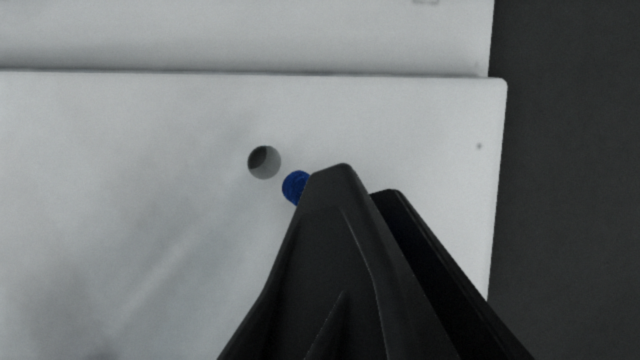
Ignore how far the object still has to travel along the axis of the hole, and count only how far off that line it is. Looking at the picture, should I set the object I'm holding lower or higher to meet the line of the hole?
higher
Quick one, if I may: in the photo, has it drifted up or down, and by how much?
Down, 3.3 mm
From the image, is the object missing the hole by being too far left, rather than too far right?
No
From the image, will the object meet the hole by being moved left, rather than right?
Yes
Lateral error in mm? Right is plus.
3.9 mm
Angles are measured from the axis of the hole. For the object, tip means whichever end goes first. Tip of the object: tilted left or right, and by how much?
Left by 7°
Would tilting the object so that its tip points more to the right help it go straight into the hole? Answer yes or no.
yes
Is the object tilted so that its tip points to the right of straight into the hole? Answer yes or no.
no
